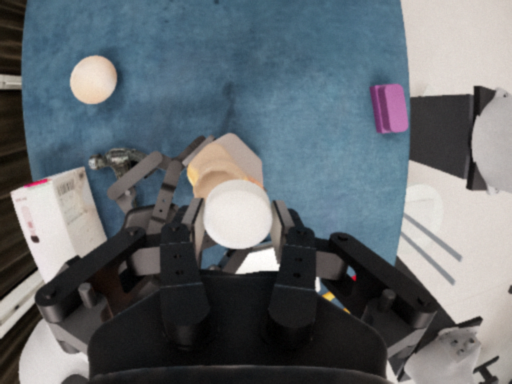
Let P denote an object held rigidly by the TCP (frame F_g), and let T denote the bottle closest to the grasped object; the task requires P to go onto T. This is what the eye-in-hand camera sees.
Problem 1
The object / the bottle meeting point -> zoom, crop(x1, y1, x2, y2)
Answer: crop(160, 130, 300, 270)
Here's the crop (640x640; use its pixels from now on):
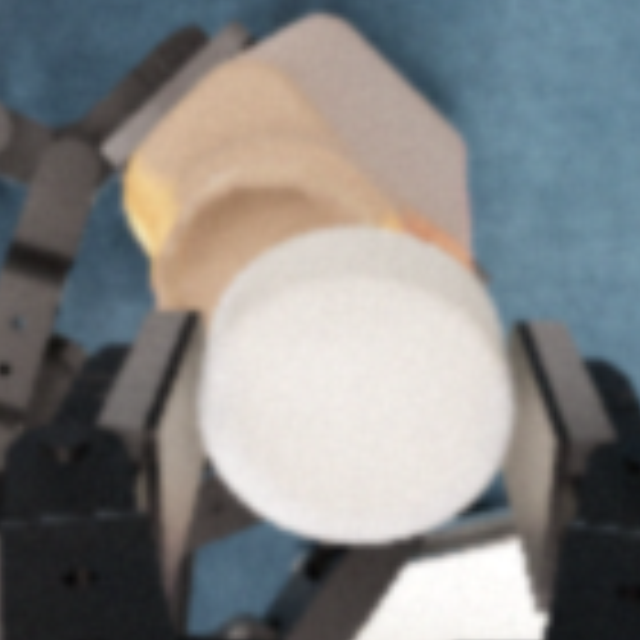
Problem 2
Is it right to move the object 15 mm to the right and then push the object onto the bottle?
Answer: Not yet. That move goes the wrong way. Swing the object's tail end 7° to the left and 11° toward the viewer, pivoting on its leading end. Shift the object 15 mm to the left. Then slide it straight on.
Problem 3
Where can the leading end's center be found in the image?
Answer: [357, 360]
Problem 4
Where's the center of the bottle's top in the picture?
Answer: [269, 291]
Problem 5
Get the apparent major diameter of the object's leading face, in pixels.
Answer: 298 px
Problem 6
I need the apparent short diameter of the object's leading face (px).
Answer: 253 px
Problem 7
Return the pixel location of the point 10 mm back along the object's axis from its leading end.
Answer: [356, 401]
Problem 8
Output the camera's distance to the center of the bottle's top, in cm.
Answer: 17.7 cm
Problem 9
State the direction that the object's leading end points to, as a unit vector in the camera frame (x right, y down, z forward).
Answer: [-0.04, -0.48, 0.88]
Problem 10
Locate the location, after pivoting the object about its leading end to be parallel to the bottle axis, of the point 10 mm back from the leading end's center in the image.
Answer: [352, 387]
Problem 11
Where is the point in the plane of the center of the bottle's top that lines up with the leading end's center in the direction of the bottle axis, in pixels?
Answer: [364, 325]
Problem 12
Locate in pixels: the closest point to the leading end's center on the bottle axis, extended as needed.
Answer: [254, 324]
